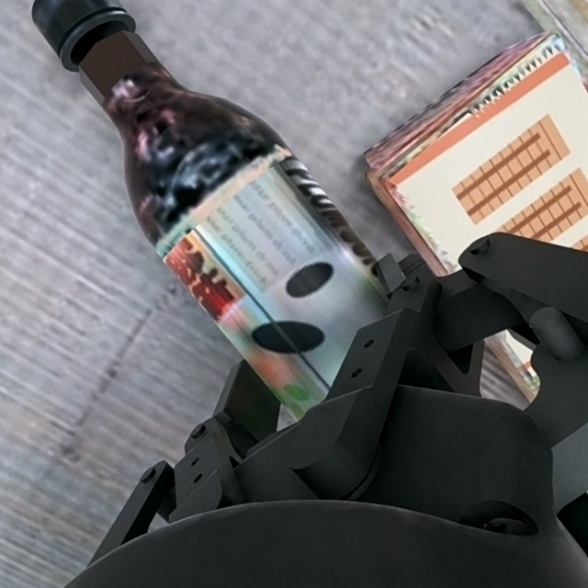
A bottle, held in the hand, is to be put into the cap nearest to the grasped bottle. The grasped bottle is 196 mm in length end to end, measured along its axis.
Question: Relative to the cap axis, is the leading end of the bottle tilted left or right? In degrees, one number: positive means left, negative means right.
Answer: +4
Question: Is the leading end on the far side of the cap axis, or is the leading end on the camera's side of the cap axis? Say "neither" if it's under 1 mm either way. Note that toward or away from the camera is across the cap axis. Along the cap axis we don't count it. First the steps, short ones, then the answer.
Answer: Leading end at (109, 57), cap at (99, 44)
Gap along the axis ≈ 11.4 mm
Pushed straight in, it lands at (87, 27)
Its miss has a component of 20.9 px towards the camera
Scale that way ≈ 1.46 px/mm
Offset = 20.9 / 1.46 = 14.3 mm
So: camera's side
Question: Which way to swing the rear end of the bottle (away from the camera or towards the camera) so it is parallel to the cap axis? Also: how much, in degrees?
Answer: away, 2 degrees
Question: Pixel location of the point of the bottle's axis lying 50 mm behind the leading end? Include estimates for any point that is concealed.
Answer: (204, 176)
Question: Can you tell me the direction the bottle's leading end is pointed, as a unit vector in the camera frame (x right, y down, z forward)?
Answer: [-0.62, -0.77, -0.15]
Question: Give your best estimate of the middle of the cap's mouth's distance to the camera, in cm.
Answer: 20.7 cm
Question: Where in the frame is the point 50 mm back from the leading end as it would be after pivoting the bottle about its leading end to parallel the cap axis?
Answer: (197, 182)
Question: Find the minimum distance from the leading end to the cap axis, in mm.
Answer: 14.4 mm
